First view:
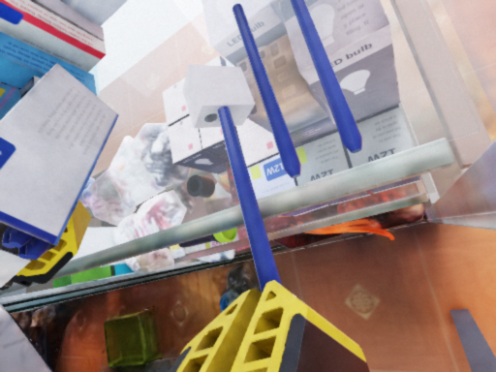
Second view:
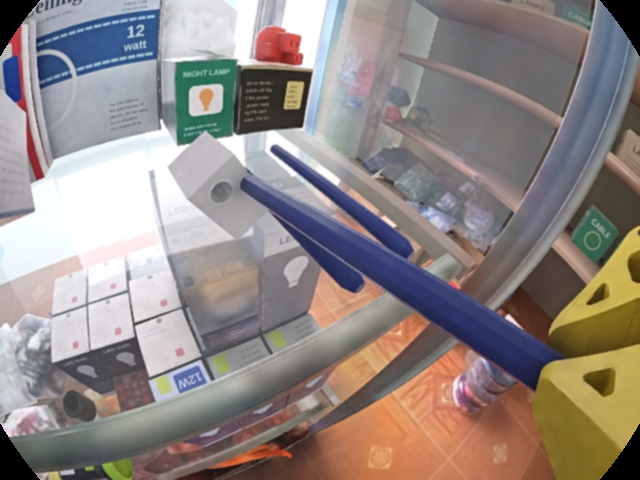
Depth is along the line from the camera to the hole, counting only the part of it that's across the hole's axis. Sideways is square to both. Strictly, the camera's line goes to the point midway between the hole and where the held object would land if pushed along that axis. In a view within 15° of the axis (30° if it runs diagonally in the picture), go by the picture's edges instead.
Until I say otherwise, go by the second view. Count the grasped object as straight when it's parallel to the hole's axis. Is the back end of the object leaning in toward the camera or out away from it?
toward
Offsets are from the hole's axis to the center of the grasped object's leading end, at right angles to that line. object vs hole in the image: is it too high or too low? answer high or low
high
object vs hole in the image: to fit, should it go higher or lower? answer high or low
low
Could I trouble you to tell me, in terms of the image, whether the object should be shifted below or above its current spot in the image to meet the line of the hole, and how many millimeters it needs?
Below, 9.8 mm
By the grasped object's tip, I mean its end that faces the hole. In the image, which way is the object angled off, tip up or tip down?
Tip down
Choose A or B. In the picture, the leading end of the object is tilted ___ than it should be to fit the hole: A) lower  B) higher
A
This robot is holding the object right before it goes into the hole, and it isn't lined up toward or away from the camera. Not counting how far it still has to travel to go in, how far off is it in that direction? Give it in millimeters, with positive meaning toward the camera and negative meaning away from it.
-5.3 mm
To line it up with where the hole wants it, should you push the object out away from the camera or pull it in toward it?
Pull in
